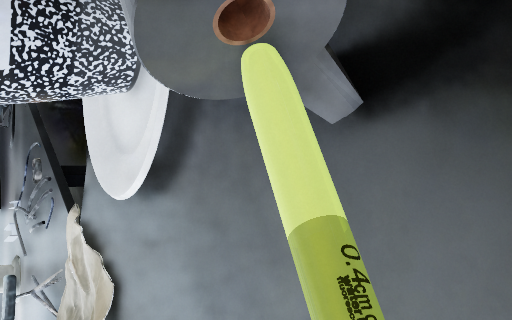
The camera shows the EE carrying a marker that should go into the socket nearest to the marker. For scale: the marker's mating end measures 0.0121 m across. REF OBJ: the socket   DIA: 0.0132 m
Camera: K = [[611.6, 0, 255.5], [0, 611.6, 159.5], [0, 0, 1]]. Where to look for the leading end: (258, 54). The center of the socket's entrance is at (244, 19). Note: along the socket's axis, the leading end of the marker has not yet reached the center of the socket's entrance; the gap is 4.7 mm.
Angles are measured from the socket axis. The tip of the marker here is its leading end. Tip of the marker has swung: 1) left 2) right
2
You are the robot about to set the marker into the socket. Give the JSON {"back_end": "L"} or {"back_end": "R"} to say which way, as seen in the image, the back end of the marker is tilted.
{"back_end": "L"}
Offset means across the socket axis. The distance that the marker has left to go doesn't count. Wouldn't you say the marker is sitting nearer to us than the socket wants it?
No
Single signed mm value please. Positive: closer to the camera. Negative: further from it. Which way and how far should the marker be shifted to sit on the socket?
8.0
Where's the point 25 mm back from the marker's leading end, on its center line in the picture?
(284, 132)
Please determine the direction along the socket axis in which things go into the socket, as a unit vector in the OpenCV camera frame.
[-0.31, -0.75, 0.58]
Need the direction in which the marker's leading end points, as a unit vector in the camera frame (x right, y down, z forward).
[-0.23, -0.79, 0.57]
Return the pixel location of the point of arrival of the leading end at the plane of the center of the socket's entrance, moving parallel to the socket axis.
(252, 42)
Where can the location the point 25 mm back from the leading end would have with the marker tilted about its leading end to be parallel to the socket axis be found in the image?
(293, 128)
